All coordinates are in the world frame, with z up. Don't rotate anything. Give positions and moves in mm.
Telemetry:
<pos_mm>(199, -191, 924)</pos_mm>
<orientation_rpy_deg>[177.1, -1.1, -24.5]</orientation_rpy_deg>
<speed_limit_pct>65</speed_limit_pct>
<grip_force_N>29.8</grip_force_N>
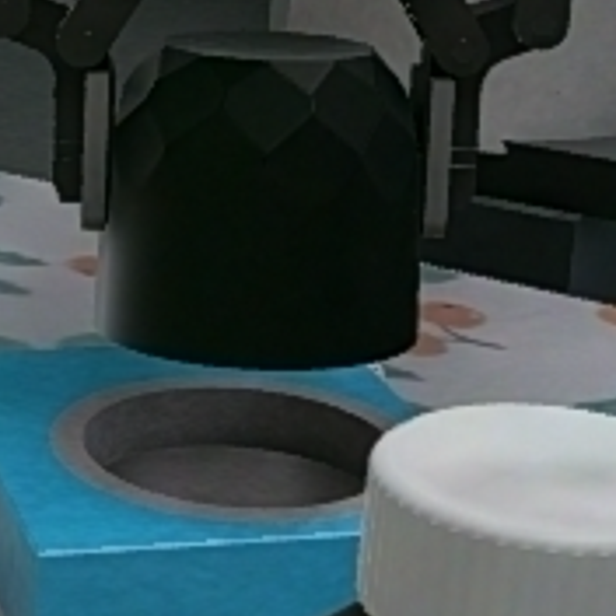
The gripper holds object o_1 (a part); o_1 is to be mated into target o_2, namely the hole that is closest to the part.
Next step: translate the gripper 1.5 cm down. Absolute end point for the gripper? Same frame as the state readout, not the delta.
(199, -191, 909)
